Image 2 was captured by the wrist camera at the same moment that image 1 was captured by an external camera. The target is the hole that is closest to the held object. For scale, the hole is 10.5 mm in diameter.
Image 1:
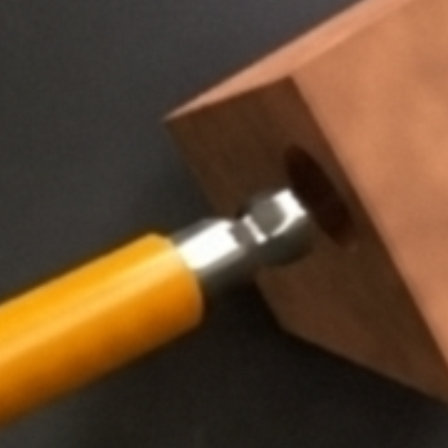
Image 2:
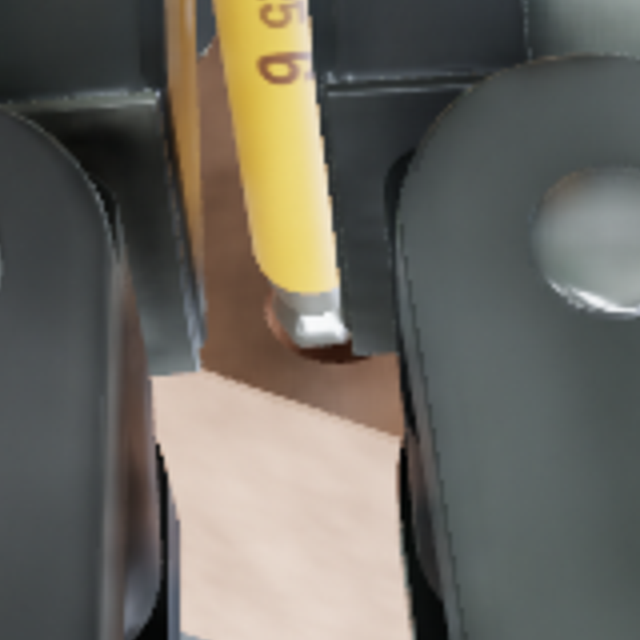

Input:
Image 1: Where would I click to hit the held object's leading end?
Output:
[298, 216]

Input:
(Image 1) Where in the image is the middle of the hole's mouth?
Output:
[319, 197]

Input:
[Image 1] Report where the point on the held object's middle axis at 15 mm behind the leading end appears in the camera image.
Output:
[136, 298]

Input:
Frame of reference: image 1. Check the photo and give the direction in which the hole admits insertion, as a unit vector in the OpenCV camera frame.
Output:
[0.85, -0.51, 0.15]

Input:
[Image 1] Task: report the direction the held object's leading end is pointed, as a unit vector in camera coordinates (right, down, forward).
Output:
[0.85, -0.37, 0.36]

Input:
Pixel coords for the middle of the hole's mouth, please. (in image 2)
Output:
[341, 303]

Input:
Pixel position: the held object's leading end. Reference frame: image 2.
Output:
[320, 313]

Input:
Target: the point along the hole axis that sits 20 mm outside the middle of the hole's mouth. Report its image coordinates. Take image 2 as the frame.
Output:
[321, 113]

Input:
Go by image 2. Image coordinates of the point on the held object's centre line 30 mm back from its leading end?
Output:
[297, 110]

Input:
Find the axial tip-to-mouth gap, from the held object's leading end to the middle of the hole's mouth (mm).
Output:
3.3 mm

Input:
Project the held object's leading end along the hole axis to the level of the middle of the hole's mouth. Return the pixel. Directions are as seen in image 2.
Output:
[323, 343]

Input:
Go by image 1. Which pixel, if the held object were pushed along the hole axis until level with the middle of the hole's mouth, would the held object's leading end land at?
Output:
[332, 194]

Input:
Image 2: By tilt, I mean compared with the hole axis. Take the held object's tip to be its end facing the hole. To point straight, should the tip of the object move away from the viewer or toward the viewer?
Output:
toward

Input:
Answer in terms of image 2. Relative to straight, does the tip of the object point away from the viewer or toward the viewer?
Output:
away

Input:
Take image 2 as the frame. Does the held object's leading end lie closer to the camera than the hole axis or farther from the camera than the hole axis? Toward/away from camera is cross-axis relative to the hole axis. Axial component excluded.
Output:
closer
